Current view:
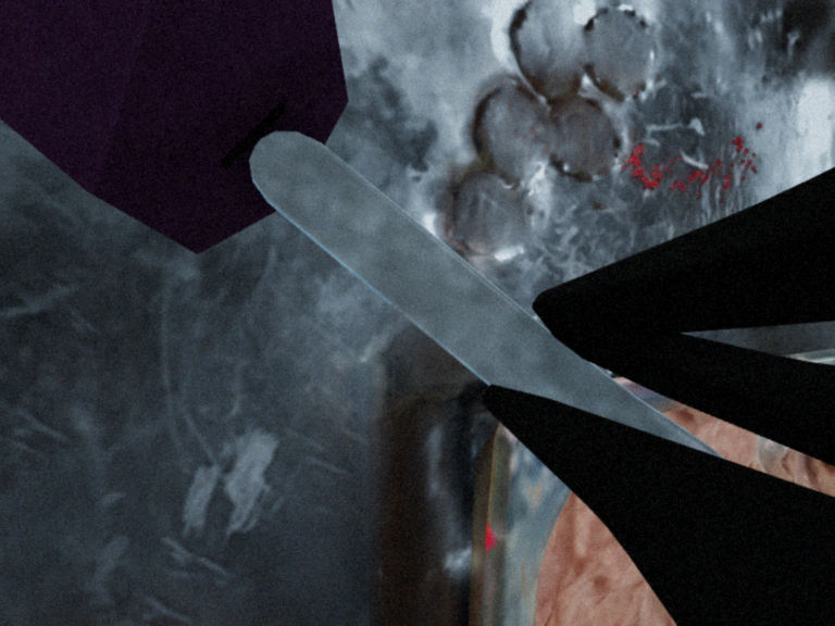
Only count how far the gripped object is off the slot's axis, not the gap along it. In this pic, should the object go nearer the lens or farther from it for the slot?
Nearer
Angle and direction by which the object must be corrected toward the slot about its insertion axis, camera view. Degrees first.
5° clockwise
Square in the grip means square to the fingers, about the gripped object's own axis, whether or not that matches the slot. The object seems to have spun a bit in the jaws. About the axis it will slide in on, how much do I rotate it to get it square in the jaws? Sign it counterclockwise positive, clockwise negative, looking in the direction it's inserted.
-8°
